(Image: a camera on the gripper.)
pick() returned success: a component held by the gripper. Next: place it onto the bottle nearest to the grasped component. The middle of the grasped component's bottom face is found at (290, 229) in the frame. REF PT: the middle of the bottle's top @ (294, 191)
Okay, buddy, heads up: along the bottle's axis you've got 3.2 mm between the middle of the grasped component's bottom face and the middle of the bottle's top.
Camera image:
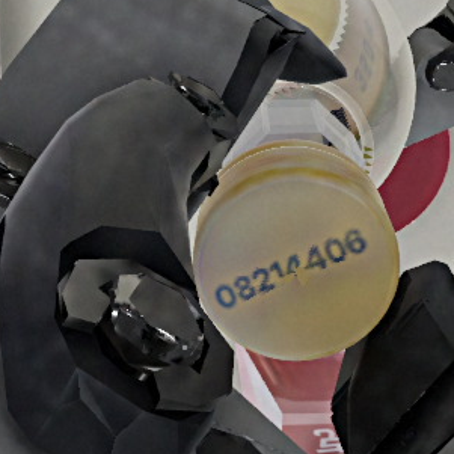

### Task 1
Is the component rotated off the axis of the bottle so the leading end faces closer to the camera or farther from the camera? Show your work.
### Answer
If it were straight, the component would be seen about 25° from end-on
It's seen about 20° from end-on
Its rear end leans 25 - 20 = 5° closer to the camera, so its leading end points farther from the camera
=> Farther

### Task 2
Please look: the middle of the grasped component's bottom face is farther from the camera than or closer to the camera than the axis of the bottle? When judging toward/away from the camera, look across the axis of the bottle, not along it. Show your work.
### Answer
Leading end at (290, 229), bottle at (294, 191)
Gap along the axis ≈ 3.2 mm
Pushed straight on, it lands at (289, 220)
Its miss has a component of 28.1 px farther from the camera
Scale that way ≈ 5.76 px/mm
Offset = 28.1 / 5.76 = 4.9 mm
=> Farther
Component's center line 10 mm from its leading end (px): (293, 252)
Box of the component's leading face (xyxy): [198, 138, 385, 314]
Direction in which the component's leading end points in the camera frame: [0.07, -0.28, 0.96]
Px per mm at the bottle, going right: 6.4
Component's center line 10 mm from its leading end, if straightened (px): (295, 258)
